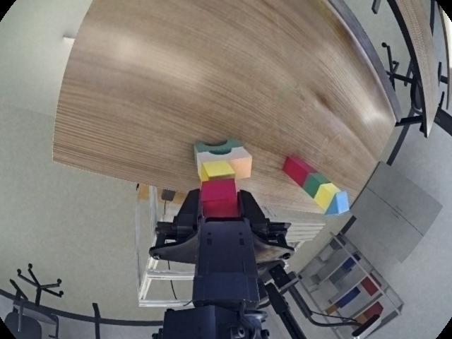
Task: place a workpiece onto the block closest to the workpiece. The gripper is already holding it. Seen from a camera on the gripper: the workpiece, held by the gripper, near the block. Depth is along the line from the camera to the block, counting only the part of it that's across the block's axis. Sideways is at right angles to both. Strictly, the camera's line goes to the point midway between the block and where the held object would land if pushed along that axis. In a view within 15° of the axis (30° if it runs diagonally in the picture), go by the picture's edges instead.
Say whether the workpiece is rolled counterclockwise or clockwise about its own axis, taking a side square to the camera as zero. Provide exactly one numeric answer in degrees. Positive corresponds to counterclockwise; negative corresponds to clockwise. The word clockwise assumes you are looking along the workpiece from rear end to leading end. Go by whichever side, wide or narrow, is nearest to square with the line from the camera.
5.9

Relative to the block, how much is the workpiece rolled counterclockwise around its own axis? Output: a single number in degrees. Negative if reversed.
10.0

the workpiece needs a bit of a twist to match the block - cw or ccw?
cw

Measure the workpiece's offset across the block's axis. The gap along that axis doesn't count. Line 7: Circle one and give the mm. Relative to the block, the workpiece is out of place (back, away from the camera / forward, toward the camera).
Forward, toward the camera, 3 mm

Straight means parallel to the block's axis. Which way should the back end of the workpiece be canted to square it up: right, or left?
It should be canted right.

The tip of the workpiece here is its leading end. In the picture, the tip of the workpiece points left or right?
right

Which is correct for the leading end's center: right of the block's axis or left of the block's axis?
left

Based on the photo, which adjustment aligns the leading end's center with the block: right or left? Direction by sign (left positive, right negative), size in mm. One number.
-4

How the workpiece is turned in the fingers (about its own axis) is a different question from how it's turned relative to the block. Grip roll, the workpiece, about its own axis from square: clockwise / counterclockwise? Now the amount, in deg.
8.5° counterclockwise

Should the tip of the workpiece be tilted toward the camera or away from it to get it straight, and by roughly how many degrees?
Toward the camera, 8.0°

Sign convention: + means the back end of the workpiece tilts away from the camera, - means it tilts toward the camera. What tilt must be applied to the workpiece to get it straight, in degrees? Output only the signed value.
+8.0
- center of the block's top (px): x=221, y=187
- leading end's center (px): x=219, y=191
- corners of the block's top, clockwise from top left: x=208, y=176, x=236, y=173, x=233, y=196, x=207, y=200
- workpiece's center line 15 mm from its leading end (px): x=220, y=201
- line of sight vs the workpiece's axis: 37.1°
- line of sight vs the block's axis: 40.9°
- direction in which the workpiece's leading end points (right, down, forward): [-0.04, -0.51, 0.86]
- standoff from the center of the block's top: 7 mm
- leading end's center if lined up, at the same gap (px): x=224, y=191
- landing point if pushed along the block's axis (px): x=217, y=187
